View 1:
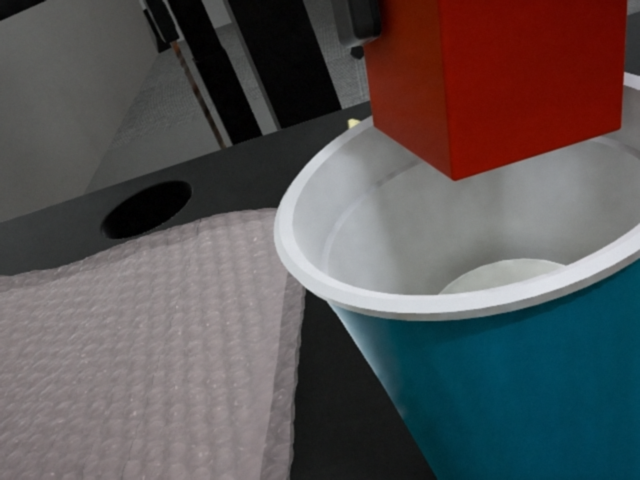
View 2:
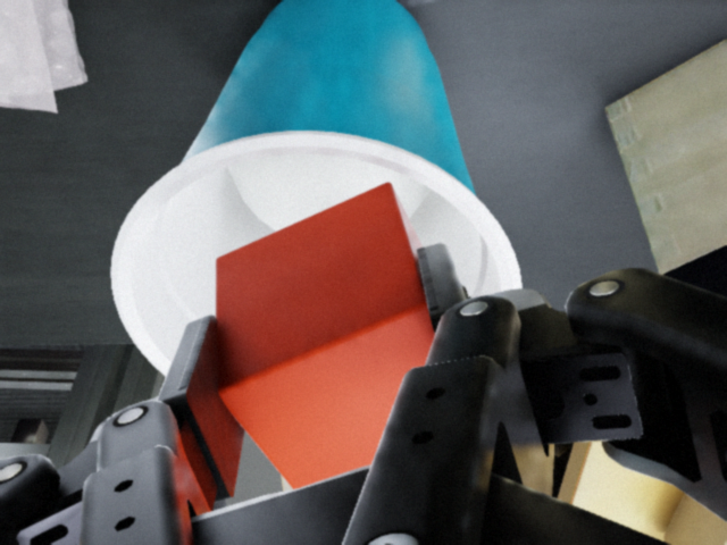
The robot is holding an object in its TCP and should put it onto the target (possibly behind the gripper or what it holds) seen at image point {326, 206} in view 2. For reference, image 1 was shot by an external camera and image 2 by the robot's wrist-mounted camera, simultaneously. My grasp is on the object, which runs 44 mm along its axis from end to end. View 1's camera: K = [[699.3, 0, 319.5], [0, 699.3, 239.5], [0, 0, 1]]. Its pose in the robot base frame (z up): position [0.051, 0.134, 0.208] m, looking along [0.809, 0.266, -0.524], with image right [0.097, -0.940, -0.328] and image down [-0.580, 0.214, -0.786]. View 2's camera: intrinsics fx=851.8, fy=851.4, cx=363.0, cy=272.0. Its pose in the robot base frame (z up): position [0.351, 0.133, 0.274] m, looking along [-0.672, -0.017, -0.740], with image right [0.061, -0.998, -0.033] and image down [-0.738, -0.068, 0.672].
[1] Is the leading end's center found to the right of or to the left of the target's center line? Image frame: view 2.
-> right
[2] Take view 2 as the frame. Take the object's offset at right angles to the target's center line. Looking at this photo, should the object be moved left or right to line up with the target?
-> It should be moved left.
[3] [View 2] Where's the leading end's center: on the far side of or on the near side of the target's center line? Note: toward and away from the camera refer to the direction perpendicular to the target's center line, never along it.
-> near side
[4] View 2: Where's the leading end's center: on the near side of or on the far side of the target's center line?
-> near side
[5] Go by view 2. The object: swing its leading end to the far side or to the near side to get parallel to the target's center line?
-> near side
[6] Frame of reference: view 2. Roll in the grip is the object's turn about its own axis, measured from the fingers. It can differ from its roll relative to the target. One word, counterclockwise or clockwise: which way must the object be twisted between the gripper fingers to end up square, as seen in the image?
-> clockwise
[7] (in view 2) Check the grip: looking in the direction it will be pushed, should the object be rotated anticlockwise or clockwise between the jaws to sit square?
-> It should be rotated clockwise between the jaws.
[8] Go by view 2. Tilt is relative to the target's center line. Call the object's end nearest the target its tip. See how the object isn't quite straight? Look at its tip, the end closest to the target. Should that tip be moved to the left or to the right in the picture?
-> Right
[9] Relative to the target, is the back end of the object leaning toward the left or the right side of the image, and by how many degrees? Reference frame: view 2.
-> Toward the right side, 9 degrees
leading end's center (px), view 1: (488, 129)
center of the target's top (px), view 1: (502, 287)
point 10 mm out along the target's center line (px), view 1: (494, 259)
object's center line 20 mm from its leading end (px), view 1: (484, 49)
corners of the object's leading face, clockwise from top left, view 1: (372, 127), (514, 87), (623, 130), (453, 183)
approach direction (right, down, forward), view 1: [0.33, 0.79, 0.52]
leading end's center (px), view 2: (340, 286)
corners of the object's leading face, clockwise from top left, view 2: (214, 257), (389, 178), (455, 312), (298, 377)
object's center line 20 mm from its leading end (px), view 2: (350, 341)
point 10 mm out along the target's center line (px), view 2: (324, 228)
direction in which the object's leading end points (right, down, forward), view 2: [-0.13, -0.60, 0.79]
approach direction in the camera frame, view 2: [0.03, -0.67, 0.74]
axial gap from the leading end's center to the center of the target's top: 42.9 mm
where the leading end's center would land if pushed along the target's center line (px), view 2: (348, 180)
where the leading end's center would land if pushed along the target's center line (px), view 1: (518, 261)
